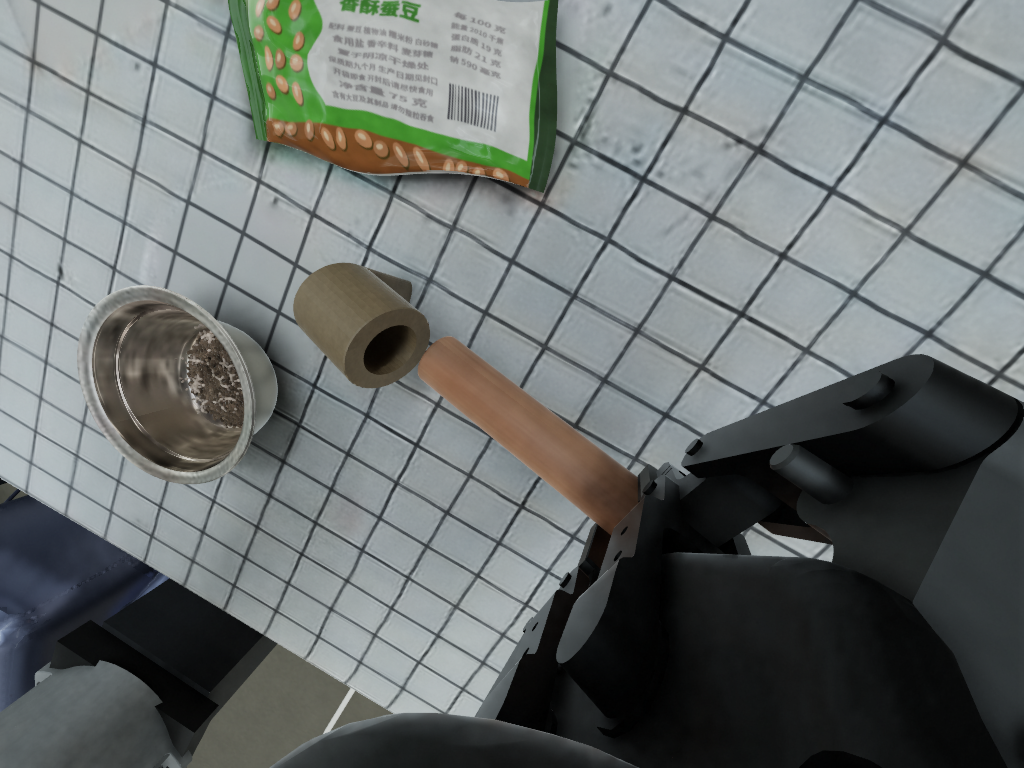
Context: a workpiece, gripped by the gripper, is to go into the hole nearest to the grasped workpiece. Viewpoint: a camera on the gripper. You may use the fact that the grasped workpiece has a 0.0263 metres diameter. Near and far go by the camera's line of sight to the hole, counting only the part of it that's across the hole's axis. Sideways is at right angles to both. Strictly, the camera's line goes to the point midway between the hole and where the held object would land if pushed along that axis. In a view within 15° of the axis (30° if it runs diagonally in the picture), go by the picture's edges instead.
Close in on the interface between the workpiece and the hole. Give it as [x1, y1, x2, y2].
[290, 220, 620, 550]
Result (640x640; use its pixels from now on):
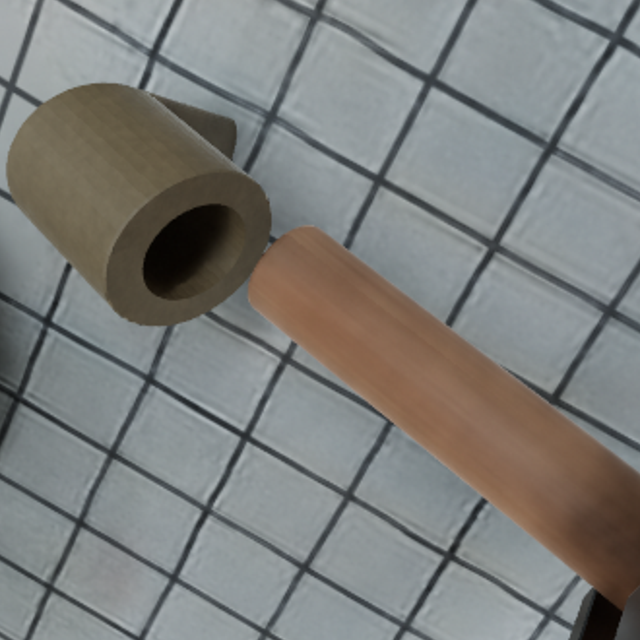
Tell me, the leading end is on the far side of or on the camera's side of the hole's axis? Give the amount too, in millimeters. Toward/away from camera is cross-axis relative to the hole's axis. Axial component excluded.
Far side, 4.0 mm
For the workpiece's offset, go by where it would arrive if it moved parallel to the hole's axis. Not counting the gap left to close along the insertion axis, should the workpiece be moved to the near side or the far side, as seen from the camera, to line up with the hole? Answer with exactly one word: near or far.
near
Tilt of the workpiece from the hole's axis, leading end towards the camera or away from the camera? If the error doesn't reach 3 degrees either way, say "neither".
Towards
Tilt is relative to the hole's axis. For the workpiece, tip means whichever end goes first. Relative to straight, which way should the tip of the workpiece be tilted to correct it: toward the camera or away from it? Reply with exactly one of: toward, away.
away
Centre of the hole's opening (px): [197, 253]
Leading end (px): [282, 264]
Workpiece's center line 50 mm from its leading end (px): [435, 385]
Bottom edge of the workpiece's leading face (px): [248, 303]
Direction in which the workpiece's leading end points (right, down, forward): [-0.78, -0.60, 0.19]
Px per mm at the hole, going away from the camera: 2.6
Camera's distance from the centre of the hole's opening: 16.2 cm
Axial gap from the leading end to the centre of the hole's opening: 17.8 mm
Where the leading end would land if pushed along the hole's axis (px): [239, 226]
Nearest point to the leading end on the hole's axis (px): [240, 294]
